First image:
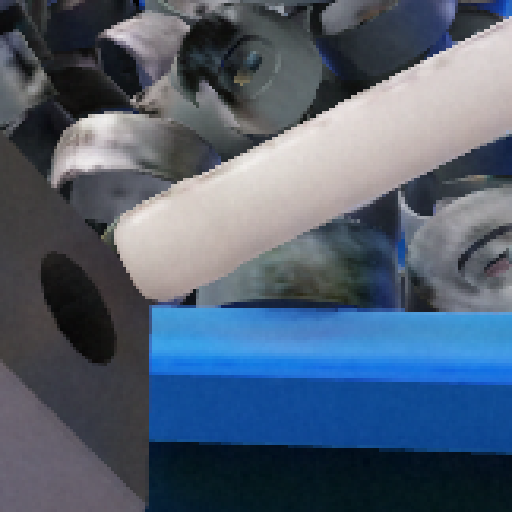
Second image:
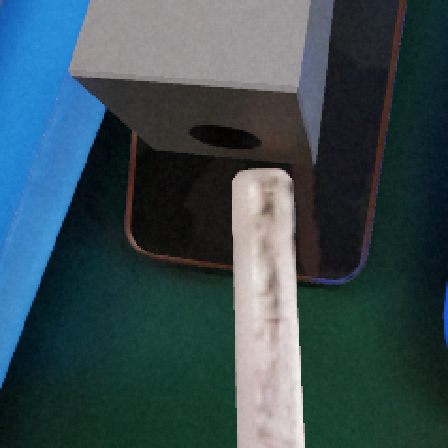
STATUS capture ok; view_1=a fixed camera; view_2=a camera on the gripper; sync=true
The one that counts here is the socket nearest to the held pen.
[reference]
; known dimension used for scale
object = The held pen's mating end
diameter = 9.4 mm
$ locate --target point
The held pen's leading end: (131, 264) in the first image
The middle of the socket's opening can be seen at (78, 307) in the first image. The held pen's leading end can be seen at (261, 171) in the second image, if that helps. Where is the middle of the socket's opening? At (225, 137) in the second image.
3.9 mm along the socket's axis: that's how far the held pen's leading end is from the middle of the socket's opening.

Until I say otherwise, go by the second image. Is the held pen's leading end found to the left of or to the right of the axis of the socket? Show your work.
Leading end at (261, 171), socket at (225, 137)
Gap along the axis ≈ 3.9 mm
Pushed straight in, it lands at (265, 146)
Its miss has a component of 41.1 px to the right
Scale that way ≈ 6.65 px/mm
Offset = 41.1 / 6.65 = 6.2 mm
Answer: right
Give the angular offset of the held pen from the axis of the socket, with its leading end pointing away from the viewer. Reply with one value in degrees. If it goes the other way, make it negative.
-6
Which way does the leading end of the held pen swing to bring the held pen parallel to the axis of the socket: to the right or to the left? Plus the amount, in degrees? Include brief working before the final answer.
Leading end at (261, 171)
30 mm back along its center line: (268, 398)
If it were straight, that would be at (226, 402)
The difference has a component of 42.7 px to the right
At about 7.67 px/mm, that's 42.7 / 7.67 = 5.6 mm
Its tail end leans asin(5.6 / 30) = 11° that way, so its leading end points to the left
Answer: right, 11°
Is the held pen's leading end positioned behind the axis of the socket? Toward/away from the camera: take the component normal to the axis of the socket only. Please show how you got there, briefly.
The second image: leading end at (261, 171), socket at (225, 137)
The first image: leading end at (131, 264), socket at (78, 307)
Let g be the gap along the axis, d the offset away from the second image's camera, and s the offset to the right in the second image
s ≈ 6.2 mm
In the second image it looks 4.0 mm out along the axis: 0.96 g + 0.29 d - 0.01 s = 4.0
In the first image it looks -1.1 mm across the axis (down is positive): 0.94 d - 0.33 s = -1.1
Solving: g = 3.9 mm, d = 1.0 mm
Answer: yes
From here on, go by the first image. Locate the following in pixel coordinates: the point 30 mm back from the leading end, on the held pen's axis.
(431, 113)
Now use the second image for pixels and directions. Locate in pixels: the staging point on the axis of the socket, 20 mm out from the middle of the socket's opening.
(199, 279)
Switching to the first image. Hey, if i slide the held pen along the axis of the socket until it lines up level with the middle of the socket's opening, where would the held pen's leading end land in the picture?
(97, 283)
